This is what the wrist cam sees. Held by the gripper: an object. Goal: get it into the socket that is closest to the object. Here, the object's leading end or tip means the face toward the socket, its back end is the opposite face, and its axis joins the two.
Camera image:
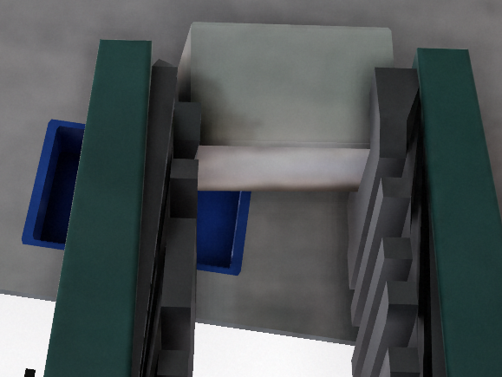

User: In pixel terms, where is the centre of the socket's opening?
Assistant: x=142, y=195
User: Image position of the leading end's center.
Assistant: x=278, y=132
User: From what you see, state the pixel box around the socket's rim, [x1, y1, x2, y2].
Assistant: [31, 125, 246, 268]
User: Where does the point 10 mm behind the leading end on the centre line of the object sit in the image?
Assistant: x=289, y=83
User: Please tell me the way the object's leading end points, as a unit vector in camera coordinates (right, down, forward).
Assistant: [-0.07, 0.50, 0.86]
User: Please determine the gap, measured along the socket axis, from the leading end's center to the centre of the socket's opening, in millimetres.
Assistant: 21.1 mm
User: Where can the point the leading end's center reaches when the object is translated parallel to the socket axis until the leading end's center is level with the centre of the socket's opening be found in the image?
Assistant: x=256, y=224
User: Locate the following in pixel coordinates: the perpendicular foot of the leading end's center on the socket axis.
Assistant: x=145, y=99
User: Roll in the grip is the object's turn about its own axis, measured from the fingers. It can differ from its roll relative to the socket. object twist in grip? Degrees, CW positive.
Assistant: -2°
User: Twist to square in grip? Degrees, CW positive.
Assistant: +2°
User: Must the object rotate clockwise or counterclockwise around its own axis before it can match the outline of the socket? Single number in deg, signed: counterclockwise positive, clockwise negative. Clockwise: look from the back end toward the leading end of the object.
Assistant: -8
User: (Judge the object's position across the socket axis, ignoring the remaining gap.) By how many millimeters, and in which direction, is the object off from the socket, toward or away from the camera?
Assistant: 1.5 mm toward the camera
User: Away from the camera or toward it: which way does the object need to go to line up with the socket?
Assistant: away
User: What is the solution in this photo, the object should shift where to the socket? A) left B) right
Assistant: A
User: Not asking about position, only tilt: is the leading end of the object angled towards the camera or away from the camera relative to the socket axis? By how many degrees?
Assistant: away, 3°
